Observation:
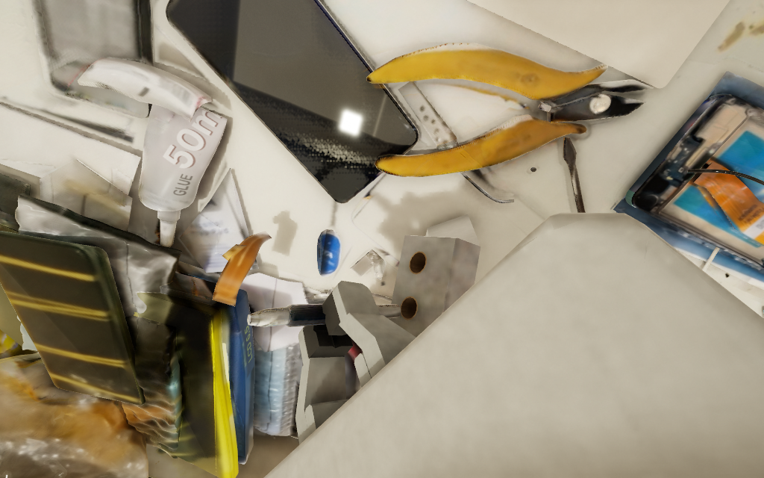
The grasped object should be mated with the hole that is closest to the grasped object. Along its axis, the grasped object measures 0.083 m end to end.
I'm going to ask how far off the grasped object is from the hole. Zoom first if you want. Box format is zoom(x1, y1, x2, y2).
zoom(340, 260, 440, 360)
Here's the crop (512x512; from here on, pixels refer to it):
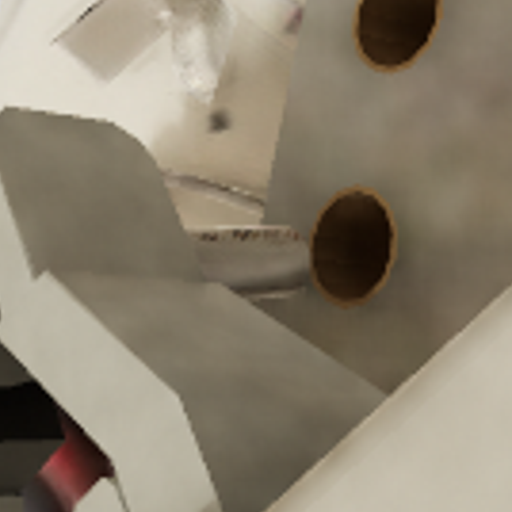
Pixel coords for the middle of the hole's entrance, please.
x=351, y=245
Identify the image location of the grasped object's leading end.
x=291, y=260
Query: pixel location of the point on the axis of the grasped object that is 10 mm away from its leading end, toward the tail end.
x=228, y=264
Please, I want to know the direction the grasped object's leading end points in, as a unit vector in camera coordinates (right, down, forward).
[0.70, 0.13, 0.70]
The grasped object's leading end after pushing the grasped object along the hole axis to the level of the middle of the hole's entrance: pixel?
x=349, y=266
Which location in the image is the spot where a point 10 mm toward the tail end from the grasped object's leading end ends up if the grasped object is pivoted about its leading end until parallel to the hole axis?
x=223, y=253
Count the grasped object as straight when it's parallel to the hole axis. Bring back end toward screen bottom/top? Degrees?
Toward screen top, 6°
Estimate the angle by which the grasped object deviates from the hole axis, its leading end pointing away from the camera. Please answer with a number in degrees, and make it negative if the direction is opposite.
+5
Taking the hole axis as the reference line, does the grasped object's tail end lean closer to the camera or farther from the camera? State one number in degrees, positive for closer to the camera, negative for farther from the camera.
+5
